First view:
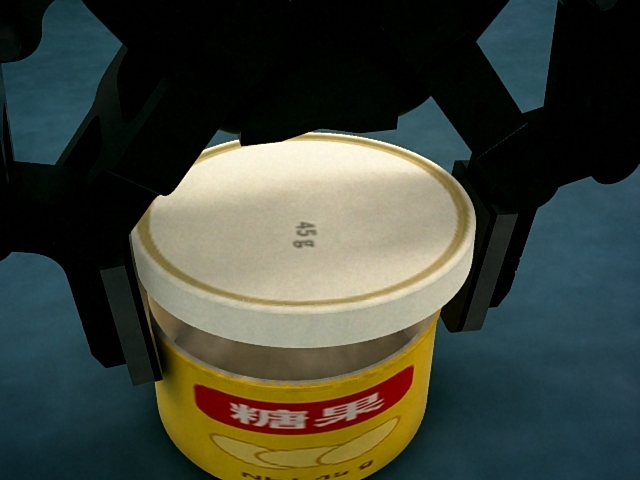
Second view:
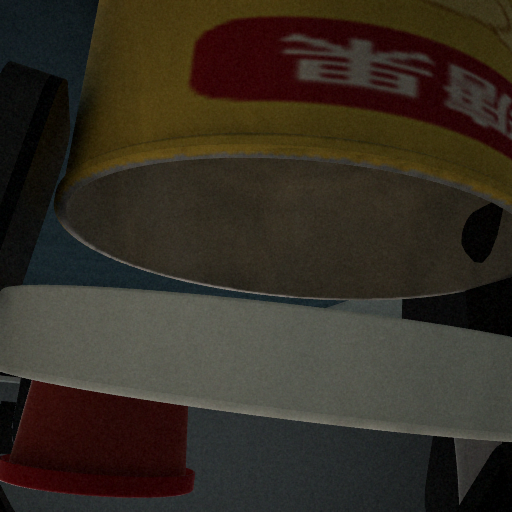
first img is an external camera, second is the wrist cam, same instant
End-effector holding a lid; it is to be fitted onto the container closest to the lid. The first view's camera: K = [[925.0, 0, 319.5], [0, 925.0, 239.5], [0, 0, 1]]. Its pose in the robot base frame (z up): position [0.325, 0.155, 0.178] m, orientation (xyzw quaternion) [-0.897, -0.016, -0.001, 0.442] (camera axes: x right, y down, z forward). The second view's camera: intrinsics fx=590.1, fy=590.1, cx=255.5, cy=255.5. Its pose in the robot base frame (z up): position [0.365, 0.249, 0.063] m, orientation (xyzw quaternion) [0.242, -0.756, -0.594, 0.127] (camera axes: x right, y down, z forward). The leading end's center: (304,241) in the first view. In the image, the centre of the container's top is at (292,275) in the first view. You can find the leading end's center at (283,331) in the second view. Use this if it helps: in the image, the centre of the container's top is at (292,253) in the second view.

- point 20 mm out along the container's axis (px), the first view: (292,206)
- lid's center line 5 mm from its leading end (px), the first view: (303,222)
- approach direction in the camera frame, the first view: [-0.02, 0.79, 0.61]
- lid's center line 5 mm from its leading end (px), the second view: (279,367)
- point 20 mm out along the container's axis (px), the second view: (281,383)
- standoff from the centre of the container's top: 13.1 mm
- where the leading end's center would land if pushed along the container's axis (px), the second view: (290,244)
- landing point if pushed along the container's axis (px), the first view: (303,285)
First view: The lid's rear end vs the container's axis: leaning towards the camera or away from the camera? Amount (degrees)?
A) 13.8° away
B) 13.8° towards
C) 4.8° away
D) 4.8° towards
C
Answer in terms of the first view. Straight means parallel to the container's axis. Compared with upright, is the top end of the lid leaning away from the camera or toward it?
away
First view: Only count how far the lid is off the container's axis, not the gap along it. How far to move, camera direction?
3.9 mm away from the camera.
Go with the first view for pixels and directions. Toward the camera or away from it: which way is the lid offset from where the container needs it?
Toward
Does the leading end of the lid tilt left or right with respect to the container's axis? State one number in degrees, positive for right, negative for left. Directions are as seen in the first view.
1.0
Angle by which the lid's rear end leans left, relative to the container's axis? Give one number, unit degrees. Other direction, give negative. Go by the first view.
1.0
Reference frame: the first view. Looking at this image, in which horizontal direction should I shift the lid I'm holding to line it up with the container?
To the left.
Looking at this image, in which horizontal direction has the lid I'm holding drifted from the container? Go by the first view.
To the right.
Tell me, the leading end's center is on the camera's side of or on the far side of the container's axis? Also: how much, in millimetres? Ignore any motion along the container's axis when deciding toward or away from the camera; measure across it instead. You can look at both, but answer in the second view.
4.8 mm to the camera's side
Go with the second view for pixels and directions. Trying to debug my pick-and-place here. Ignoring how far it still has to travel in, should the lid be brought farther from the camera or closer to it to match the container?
Farther
